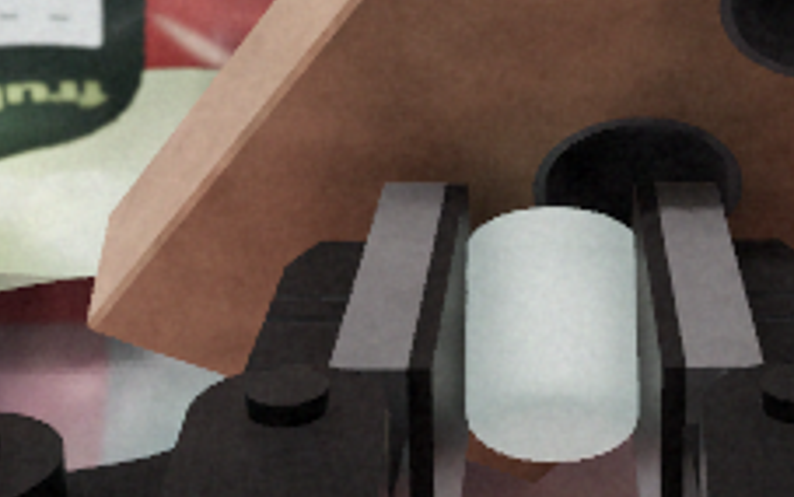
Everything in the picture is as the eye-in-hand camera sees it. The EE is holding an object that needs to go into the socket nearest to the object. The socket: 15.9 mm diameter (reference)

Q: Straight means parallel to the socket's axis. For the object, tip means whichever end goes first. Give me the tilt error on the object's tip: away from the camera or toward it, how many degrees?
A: Toward the camera, 10°
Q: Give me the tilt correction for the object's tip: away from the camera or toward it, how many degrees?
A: Away from the camera, 10°
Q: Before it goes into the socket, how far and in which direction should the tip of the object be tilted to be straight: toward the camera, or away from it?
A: 10° away from the camera
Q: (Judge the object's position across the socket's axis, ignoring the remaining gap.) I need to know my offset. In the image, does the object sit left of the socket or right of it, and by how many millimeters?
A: Left of it, 7.2 mm
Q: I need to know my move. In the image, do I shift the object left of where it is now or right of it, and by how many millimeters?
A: Right of it, 7.2 mm
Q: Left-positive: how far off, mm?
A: 7.2 mm
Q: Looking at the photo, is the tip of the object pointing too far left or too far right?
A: It's pointing too far right.
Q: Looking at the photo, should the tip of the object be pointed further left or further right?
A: It should be pointed further left.
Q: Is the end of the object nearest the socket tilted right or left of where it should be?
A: right
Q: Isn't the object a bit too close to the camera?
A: No
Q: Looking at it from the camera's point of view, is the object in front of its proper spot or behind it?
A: behind
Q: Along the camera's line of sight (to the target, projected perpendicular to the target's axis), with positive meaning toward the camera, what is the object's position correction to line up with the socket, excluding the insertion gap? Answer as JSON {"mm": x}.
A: {"mm": 1.5}
